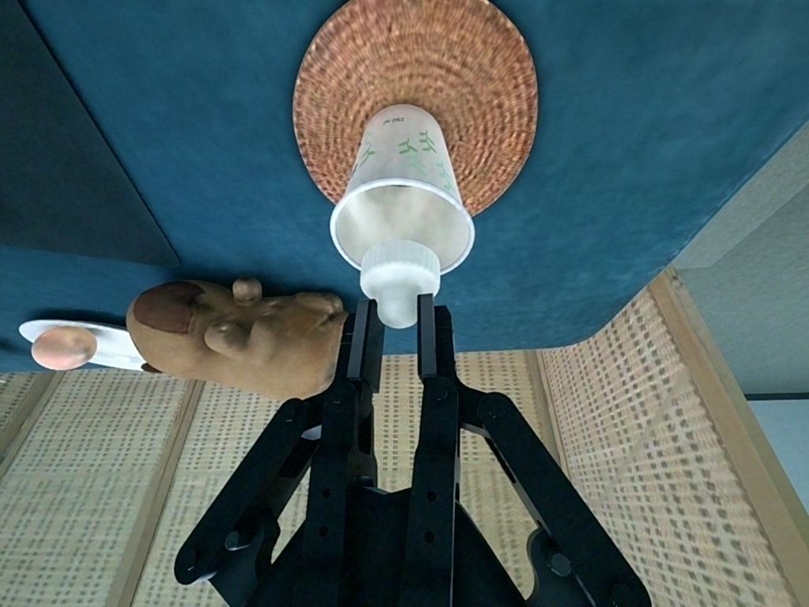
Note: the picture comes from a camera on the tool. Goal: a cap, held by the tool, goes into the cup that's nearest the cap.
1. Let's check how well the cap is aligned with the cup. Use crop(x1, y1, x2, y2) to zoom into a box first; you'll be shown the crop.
crop(270, 160, 520, 410)
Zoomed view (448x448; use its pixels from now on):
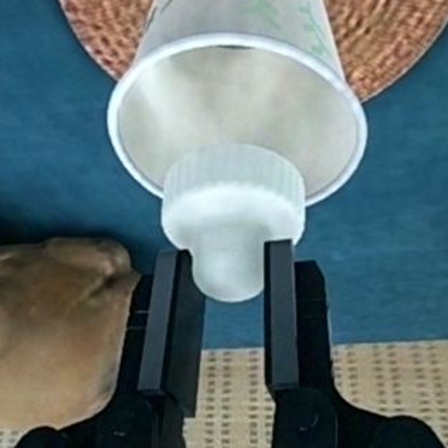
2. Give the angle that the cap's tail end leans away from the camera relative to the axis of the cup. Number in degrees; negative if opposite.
-1
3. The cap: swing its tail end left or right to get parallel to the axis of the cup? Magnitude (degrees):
right, 1°
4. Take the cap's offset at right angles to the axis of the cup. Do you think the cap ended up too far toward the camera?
No
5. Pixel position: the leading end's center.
[234, 190]
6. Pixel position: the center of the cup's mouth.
[240, 145]
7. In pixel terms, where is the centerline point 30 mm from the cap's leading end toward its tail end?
[230, 285]
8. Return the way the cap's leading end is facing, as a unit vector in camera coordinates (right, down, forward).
[0.03, -0.85, 0.52]
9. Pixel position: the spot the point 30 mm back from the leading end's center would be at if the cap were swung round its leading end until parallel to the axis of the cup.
[232, 285]
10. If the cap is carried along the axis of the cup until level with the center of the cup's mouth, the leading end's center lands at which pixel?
[235, 151]
